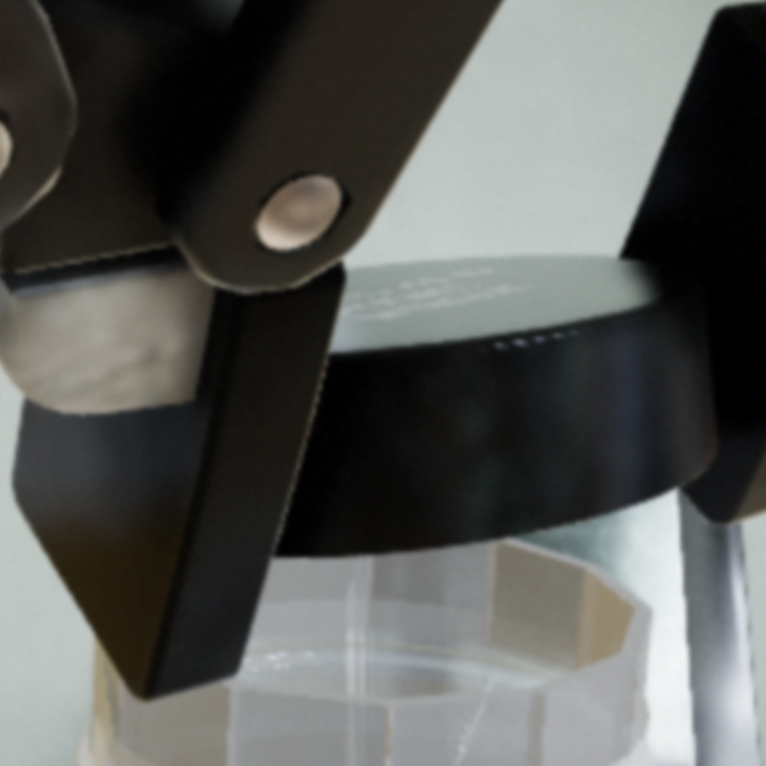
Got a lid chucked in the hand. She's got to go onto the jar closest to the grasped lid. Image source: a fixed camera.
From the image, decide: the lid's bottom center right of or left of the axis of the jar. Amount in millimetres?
right, 1.7 mm
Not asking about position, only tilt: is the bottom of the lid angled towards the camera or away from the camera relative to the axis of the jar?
towards
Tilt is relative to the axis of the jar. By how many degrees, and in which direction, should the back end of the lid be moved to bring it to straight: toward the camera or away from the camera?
2.8°, toward the camera
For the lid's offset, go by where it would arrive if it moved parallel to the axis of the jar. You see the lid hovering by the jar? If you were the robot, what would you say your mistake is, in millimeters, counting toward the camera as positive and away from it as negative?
-4.9 mm
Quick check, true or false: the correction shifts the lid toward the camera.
True
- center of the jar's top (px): (380, 601)
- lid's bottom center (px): (411, 472)
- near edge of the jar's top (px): (372, 704)
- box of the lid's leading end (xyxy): [97, 406, 717, 560]
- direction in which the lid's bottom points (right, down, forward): [0.08, 0.97, 0.21]
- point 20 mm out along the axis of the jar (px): (396, 341)
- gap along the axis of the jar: 8.8 mm
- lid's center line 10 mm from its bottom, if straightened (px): (419, 345)
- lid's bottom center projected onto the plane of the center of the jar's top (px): (404, 581)
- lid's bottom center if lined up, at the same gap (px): (387, 489)
